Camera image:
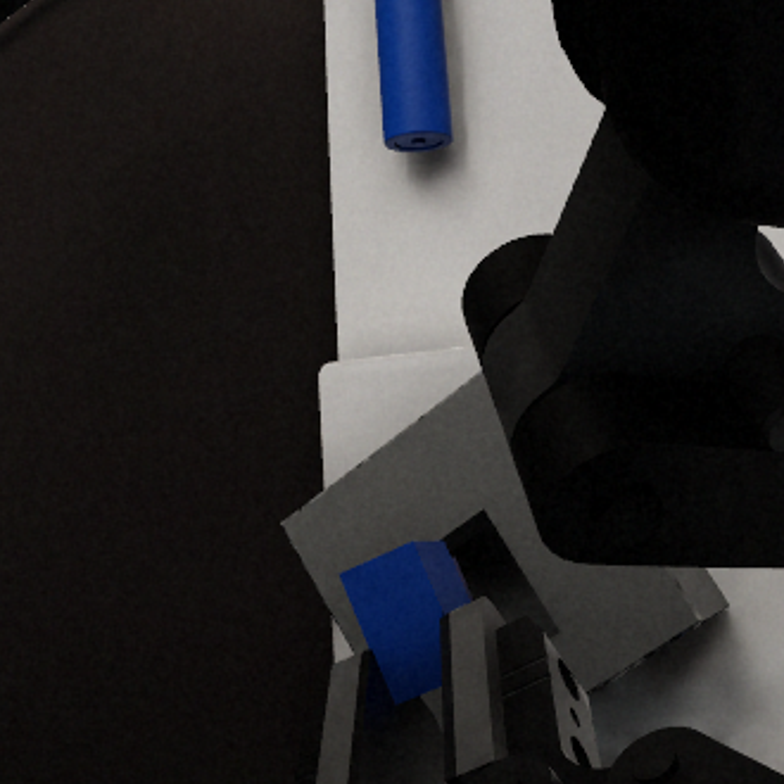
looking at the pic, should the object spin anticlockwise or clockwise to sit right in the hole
anticlockwise
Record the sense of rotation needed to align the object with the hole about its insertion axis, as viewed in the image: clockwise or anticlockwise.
anticlockwise
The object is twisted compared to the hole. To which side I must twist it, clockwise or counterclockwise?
Counterclockwise
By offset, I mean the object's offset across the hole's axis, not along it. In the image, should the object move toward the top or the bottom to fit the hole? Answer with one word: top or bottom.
top
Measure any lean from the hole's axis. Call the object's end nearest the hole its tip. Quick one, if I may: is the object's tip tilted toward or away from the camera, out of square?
Away
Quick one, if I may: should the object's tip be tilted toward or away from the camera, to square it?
Toward
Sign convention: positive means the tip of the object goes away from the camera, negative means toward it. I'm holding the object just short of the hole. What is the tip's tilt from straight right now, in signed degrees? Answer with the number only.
9
